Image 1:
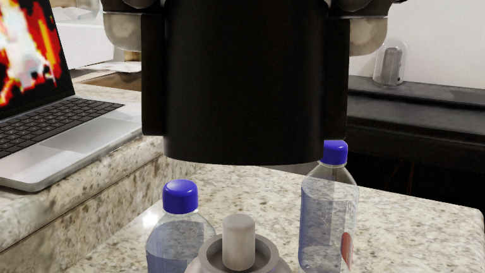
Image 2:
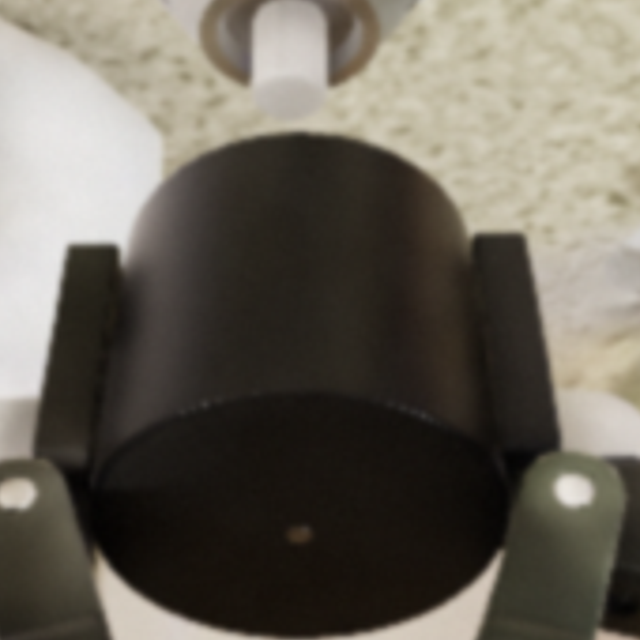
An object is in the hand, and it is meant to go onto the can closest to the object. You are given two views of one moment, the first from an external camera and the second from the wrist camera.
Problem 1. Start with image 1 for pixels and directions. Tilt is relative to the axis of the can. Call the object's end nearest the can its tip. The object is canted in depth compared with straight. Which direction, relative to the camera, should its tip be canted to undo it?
Away from the camera

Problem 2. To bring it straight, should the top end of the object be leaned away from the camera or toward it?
Lean it 15 degrees toward the camera.

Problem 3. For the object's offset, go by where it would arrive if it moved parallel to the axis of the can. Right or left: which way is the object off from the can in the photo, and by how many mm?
Right, 1.4 mm

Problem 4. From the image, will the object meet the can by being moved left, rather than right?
Yes

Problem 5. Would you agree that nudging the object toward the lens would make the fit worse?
Yes

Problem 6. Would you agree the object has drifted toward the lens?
Yes

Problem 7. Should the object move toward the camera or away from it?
away
